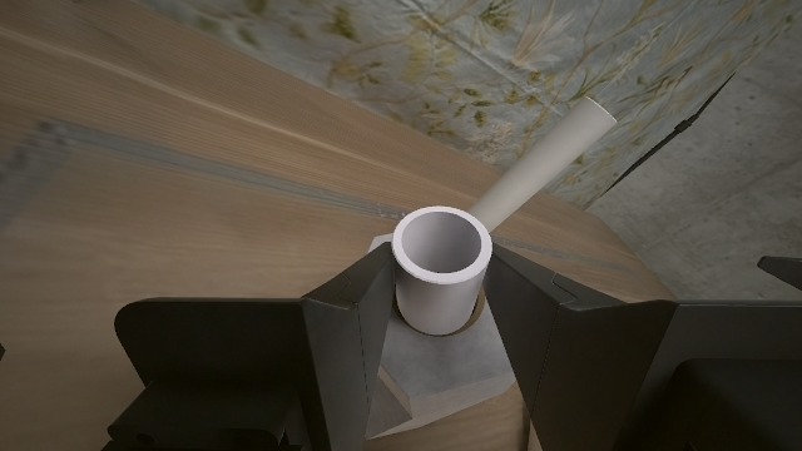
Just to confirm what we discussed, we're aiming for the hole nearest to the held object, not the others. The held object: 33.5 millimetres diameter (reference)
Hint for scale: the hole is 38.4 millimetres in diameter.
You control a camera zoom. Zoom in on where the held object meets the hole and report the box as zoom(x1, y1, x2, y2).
zoom(330, 200, 530, 400)
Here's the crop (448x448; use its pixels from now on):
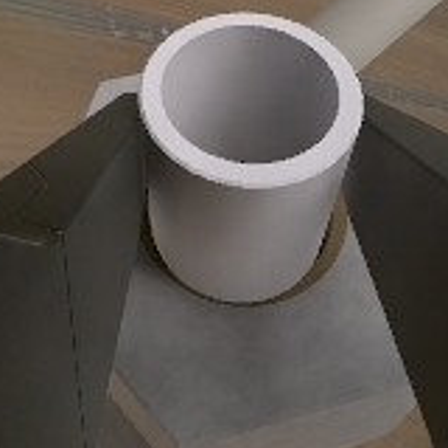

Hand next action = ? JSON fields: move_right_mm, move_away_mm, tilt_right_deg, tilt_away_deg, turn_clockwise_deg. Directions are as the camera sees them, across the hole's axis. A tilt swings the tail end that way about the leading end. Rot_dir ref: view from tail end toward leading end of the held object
{"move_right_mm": 0.5, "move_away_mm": 5.7, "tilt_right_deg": -1, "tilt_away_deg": 0, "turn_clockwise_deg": 0}
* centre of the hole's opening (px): (239, 199)
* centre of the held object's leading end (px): (235, 218)
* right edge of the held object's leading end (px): (321, 227)
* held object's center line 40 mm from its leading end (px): (248, 90)
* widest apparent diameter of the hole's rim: 187 px
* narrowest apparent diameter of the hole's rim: 166 px
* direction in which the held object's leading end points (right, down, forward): [0.04, 0.67, 0.74]
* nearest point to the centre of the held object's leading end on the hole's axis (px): (239, 193)
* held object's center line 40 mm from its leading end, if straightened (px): (243, 91)
